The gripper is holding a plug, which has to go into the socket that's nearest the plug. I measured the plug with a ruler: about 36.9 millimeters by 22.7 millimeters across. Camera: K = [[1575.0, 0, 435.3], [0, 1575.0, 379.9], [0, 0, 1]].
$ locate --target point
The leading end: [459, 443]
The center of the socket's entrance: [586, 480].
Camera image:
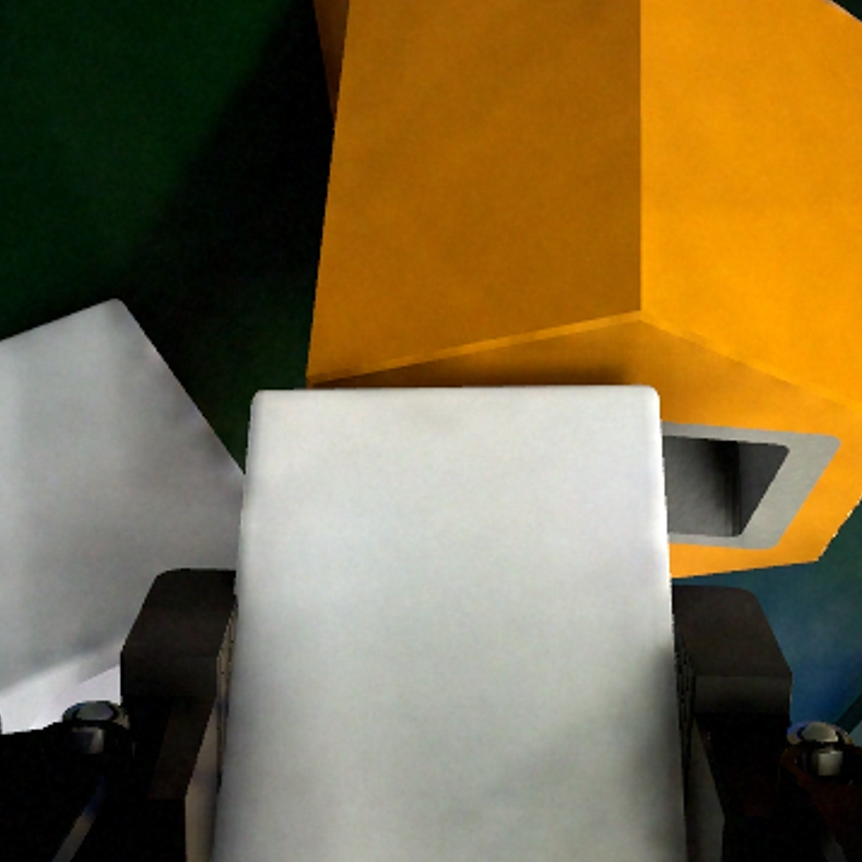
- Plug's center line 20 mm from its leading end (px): [456, 638]
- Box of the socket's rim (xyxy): [403, 414, 793, 538]
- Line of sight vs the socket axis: 65°
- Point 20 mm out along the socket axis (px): [583, 660]
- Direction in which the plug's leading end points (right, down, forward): [0.02, -0.86, 0.52]
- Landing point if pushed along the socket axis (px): [461, 401]

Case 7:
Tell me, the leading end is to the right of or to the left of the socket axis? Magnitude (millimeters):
13 mm left

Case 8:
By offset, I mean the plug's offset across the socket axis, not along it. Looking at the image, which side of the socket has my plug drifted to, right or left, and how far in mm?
Left, 13 mm

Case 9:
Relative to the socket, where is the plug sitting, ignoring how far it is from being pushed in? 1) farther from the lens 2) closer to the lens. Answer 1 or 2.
2

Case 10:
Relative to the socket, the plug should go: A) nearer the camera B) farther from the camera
B

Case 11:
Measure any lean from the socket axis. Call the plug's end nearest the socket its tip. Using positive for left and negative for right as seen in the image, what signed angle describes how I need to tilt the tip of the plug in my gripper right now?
-2°

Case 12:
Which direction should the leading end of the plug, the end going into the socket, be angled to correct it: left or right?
right

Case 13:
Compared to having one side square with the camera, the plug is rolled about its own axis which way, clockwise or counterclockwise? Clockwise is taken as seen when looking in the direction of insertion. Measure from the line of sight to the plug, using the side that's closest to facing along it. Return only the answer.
Counterclockwise

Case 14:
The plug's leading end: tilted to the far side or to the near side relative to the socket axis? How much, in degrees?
2° to the far side

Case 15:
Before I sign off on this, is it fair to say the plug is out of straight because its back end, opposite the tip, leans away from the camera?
No

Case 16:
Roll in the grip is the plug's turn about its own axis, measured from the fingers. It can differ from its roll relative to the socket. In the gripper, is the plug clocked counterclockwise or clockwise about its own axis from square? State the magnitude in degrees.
4° counterclockwise

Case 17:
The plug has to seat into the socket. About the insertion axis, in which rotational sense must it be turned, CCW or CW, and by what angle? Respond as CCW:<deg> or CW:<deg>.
CW:7

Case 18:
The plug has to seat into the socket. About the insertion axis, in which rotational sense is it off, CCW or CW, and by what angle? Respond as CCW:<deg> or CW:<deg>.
CCW:7
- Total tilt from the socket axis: 3°
